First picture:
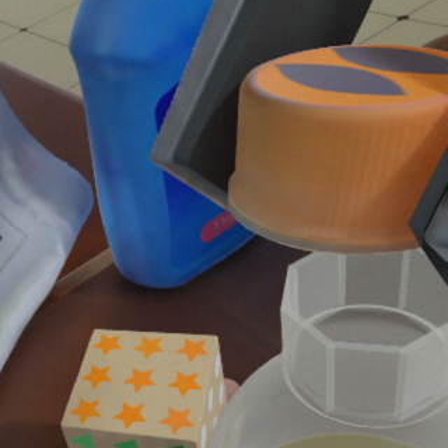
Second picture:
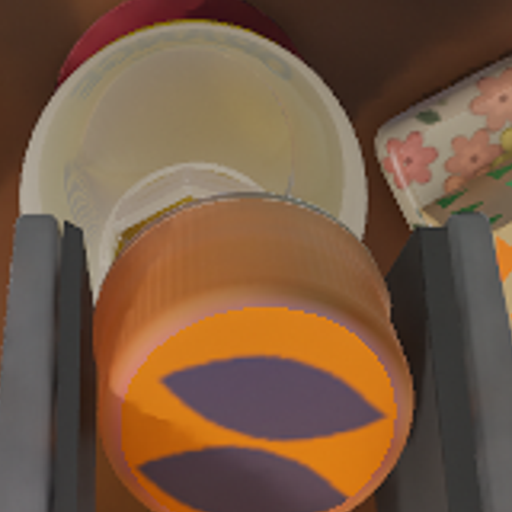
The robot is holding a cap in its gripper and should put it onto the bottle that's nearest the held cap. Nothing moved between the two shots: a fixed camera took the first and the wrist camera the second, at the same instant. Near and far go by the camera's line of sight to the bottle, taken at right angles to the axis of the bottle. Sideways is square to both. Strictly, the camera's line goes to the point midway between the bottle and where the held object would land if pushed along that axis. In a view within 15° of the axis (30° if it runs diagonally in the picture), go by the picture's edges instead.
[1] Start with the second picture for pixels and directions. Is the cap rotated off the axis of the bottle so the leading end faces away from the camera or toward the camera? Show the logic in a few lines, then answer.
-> Leading end at (239, 325)
10 mm back along its center line: (248, 372)
If it were straight, that would be at (245, 355)
The difference has a component of 17.7 px away from the camera
At about 8.74 px/mm, that's 17.7 / 8.74 = 2.0 mm
Its tail end leans asin(2.0 / 10) = 12° that way, so its leading end points toward the camera
Final answer: toward
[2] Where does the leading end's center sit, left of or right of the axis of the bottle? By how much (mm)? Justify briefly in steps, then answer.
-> Leading end at (239, 325), bottle at (197, 290)
Gap along the axis ≈ 16.6 mm
Pushed straight on, it lands at (232, 285)
Its miss has a component of 34.9 px right
Scale that way ≈ 7.52 px/mm
Offset = 34.9 / 7.52 = 4.6 mm
Final answer: right, 4.6 mm
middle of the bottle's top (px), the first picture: (370, 290)
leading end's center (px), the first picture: (343, 202)
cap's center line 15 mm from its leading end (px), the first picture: (354, 106)
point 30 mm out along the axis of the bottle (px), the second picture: (202, 372)
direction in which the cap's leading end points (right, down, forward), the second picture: [-0.01, -0.50, 0.87]
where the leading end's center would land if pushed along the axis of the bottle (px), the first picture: (342, 282)
